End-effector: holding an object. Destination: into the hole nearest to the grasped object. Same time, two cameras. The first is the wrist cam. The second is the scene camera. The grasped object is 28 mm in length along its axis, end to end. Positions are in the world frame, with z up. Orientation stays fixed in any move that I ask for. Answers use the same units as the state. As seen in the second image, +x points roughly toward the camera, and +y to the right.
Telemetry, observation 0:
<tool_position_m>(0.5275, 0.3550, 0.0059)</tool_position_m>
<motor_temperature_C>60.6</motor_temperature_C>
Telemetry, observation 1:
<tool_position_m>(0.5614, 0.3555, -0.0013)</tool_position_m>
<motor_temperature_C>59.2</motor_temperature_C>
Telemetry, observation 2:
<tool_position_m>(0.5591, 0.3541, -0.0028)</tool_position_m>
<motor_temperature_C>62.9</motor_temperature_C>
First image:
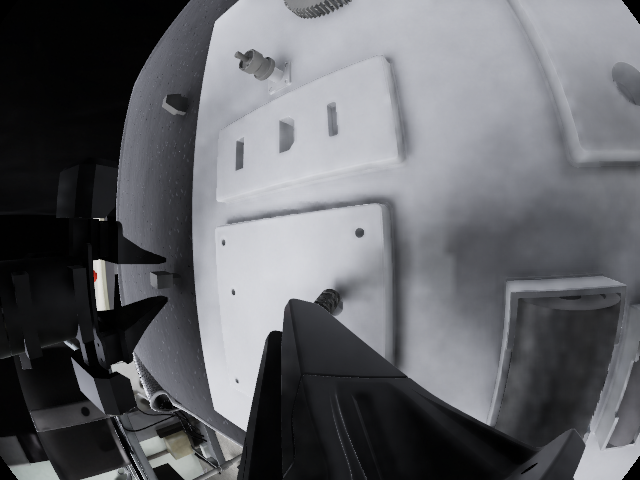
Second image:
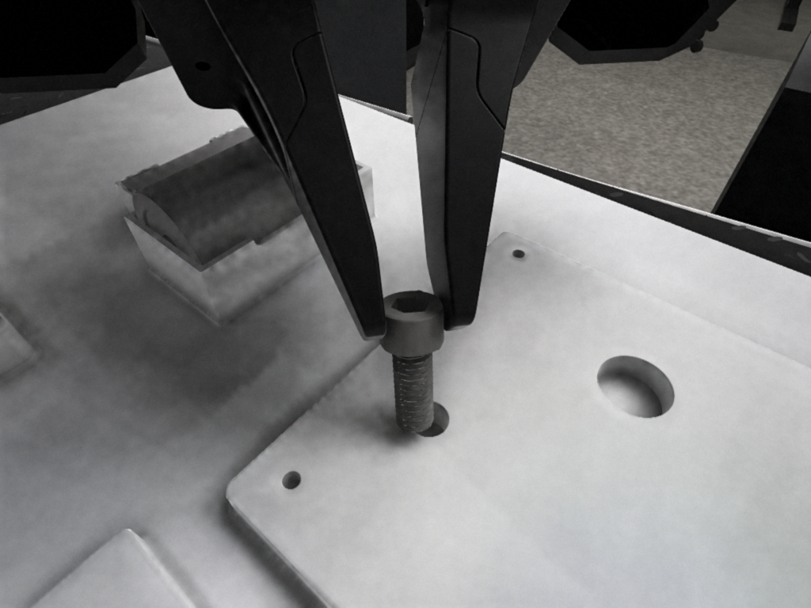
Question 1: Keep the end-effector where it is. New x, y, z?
(0.5591, 0.3541, -0.0028)
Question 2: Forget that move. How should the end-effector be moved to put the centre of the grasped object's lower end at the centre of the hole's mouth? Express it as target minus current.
(-0.0028, 0.0029, -0.0032)
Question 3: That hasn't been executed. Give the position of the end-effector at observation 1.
(0.5614, 0.3555, -0.0013)
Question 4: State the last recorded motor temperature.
62.9 C
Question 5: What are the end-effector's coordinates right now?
(0.5591, 0.3541, -0.0028)
